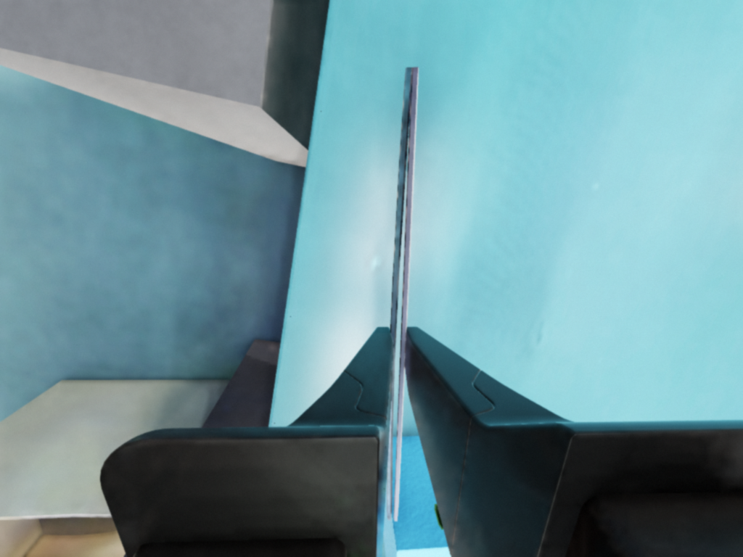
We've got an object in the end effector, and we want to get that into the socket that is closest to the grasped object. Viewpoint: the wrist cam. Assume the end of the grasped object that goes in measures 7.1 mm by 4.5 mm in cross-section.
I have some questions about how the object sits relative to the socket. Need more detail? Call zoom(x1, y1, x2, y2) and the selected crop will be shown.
zoom(290, 337, 510, 557)
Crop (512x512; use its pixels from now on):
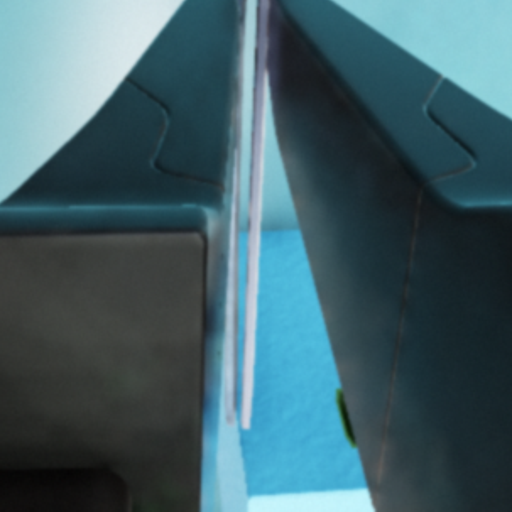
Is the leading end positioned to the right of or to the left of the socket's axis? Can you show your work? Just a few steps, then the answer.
Leading end at [238, 412], socket at [362, 416]
Gap along the axis ≈ 6.2 mm
Pushed straight in, it lands at [237, 440]
Its miss has a component of 124.1 px left
Scale that way ≈ 5.89 px/mm
Offset = 124.1 / 5.89 = 21.1 mm
Final answer: left
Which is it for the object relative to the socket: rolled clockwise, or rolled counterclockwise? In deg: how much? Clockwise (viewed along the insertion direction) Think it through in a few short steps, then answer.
Across its leading end, its midline runs from [226, 410] to [250, 414]
Matched to the socket, that would run from [226, 413] to [250, 411]
So it's rolled about 13° clockwise
Final answer: clockwise, 13°
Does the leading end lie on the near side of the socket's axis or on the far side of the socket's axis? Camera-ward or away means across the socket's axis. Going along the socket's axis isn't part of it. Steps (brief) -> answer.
Leading end at [238, 412], socket at [362, 416]
Gap along the axis ≈ 6.2 mm
Pushed straight in, it lands at [237, 440]
Its miss has a component of 48.5 px to the near side
Scale that way ≈ 5.48 px/mm
Offset = 48.5 / 5.48 = 8.9 mm
Final answer: near side
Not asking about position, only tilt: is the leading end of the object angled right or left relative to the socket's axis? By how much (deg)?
left, 1°
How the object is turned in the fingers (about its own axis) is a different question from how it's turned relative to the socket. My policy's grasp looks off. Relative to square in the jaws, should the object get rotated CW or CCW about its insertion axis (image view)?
CCW
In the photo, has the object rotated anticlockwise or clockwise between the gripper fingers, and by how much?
It has rotated 11° clockwise between the fingers.
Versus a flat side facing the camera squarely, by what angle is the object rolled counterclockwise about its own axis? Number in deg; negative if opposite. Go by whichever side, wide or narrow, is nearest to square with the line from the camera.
-3
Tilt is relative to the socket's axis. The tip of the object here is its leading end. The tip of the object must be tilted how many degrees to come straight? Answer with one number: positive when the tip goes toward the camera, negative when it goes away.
+4°
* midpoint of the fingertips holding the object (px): [241, 10]
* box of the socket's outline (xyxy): [335, 389, 390, 444]
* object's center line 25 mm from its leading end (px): [243, 301]
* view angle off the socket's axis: 40°
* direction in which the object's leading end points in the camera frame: [-0.01, 0.94, 0.33]
